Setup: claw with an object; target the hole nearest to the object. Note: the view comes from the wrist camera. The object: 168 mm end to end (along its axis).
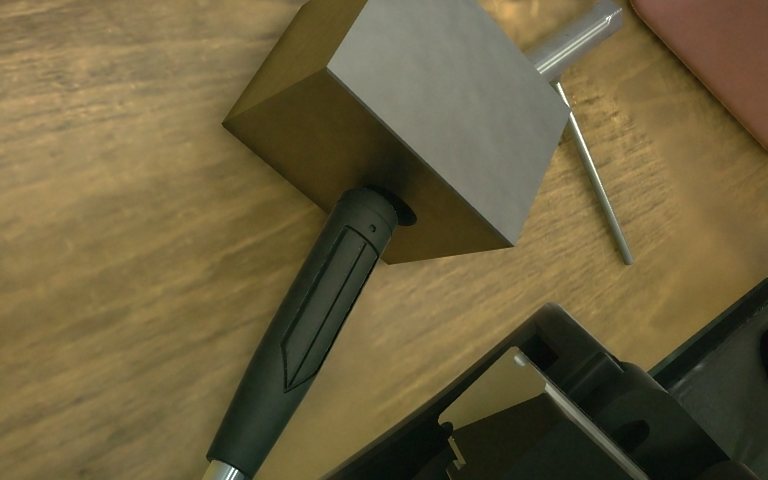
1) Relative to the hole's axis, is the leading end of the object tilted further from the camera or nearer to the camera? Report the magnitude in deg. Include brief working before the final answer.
Leading end at (372, 204)
50 mm back along its center line: (292, 350)
If it were straight, that would be at (291, 356)
The difference has a component of 5.1 px nearer to the camera
At about 1.01 px/mm, that's 5.1 / 1.01 = 5.0 mm
Its rear end leans asin(5.0 / 50) = 6° that way, so its leading end points further from the camera
=> Further, 6 degrees
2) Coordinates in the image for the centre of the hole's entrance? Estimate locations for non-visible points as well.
(388, 205)
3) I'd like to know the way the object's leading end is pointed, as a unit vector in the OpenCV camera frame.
[0.40, -0.76, 0.52]
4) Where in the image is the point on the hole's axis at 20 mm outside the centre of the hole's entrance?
(358, 262)
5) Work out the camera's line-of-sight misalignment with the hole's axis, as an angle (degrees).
62 degrees
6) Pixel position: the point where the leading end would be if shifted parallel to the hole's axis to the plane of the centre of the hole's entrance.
(375, 199)
